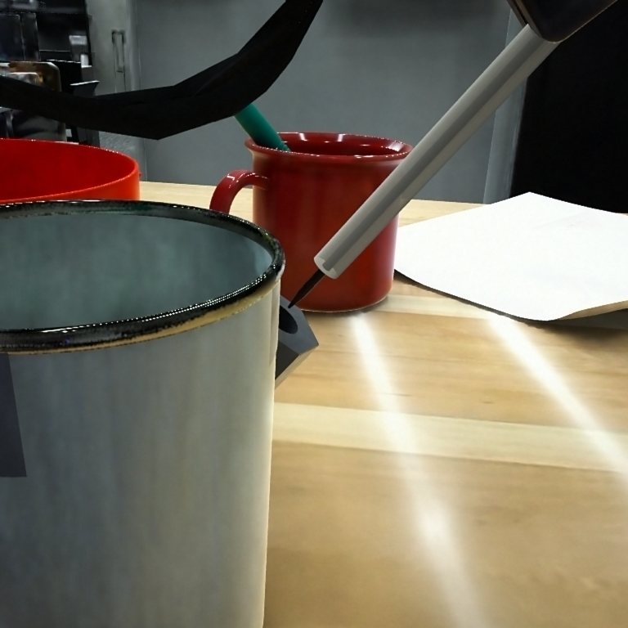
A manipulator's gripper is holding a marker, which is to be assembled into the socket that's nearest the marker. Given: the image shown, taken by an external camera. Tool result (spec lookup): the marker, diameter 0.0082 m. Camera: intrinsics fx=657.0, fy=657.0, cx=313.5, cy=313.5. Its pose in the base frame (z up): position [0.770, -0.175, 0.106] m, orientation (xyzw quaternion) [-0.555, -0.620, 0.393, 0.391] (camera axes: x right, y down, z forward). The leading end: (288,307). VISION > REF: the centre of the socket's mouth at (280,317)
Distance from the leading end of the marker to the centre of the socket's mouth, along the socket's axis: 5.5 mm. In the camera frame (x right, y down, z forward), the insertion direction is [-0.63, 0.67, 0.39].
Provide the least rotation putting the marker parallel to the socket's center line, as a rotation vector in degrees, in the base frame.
[0, 0, 0]
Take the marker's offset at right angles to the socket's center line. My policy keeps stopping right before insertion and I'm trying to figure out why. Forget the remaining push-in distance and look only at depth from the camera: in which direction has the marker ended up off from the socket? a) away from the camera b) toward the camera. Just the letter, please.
b
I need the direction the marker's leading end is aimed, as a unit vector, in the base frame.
[-0.06, -0.61, -0.79]
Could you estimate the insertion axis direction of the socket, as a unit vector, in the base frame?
[-0.06, -0.60, -0.79]
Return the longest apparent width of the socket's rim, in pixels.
44
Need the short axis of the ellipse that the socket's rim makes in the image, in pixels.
19
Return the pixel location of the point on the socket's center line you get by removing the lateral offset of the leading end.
(292,304)
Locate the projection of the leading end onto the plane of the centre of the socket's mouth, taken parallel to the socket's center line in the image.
(276,320)
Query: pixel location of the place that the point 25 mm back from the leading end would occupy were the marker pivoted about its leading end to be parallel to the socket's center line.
(347,243)
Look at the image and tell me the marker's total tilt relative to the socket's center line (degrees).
0
